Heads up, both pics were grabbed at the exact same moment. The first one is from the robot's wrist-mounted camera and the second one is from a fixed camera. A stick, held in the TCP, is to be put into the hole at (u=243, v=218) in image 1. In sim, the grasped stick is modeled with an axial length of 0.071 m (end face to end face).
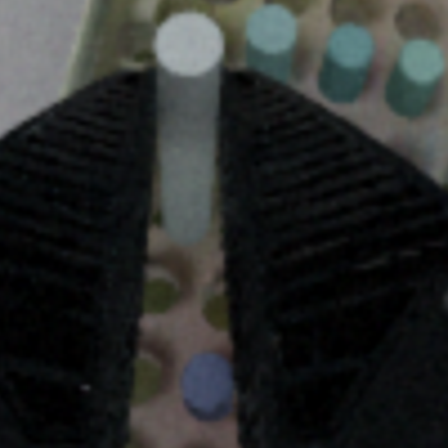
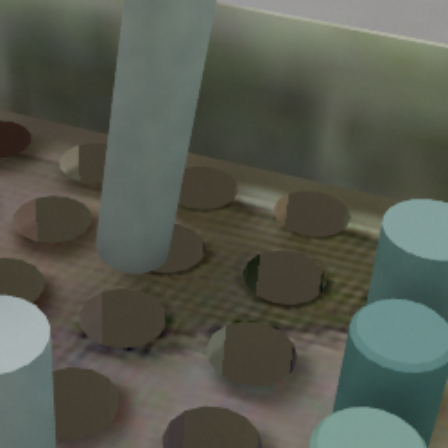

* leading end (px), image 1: (186, 222)
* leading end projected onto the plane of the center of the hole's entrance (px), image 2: (131, 257)
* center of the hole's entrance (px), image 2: (122, 317)

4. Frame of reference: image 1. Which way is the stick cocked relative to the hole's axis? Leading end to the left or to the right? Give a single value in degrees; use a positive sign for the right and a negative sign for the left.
-1

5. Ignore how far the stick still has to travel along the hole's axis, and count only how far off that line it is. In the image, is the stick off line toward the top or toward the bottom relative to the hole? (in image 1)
Toward the bottom
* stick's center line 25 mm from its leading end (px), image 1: (187, 171)
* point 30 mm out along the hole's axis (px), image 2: (123, 47)
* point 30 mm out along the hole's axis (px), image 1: (247, 177)

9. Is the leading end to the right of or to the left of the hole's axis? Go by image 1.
left

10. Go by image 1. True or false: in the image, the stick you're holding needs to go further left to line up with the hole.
False
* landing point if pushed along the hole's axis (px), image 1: (186, 223)
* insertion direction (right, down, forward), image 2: [-0.04, 0.78, 0.62]

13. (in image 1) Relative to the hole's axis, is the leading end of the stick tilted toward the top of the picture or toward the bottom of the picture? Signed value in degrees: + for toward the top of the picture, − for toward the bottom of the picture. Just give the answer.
-6

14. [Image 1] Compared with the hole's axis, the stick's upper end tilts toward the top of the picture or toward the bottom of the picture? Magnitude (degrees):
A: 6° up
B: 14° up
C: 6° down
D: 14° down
A
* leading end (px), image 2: (131, 251)

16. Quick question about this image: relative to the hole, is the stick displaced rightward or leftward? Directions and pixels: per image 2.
It's displaced rightward.
